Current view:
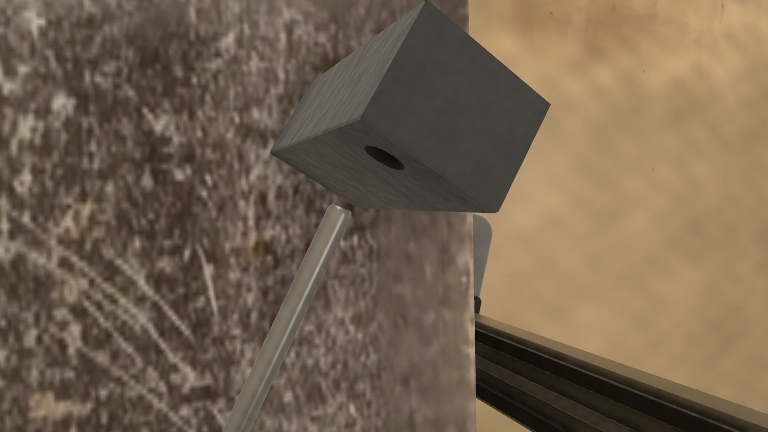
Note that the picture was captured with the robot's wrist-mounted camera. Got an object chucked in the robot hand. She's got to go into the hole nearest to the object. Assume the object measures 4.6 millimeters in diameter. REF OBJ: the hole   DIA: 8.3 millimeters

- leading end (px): (342, 207)
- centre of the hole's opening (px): (384, 158)
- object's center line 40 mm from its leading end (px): (248, 403)
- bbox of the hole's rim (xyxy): [364, 145, 404, 170]
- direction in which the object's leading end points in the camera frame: [0.43, -0.90, -0.05]
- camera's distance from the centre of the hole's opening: 9.6 cm
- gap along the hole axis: 11.0 mm
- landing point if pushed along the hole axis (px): (370, 155)
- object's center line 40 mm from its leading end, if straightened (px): (227, 415)
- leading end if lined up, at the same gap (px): (355, 211)
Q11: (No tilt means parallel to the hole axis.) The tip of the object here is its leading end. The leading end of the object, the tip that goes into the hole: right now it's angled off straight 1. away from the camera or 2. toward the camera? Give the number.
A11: 2
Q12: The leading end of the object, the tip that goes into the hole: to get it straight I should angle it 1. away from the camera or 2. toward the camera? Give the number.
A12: 1
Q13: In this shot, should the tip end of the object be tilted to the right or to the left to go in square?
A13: It should be tilted to the right.
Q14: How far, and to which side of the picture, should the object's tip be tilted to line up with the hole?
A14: 3° to the right
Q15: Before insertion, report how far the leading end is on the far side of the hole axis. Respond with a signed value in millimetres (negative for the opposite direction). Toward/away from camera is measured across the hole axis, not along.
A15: 2.8
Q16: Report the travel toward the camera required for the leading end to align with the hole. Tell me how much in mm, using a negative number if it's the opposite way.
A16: 2.8
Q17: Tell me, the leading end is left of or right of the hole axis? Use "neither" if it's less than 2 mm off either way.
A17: left
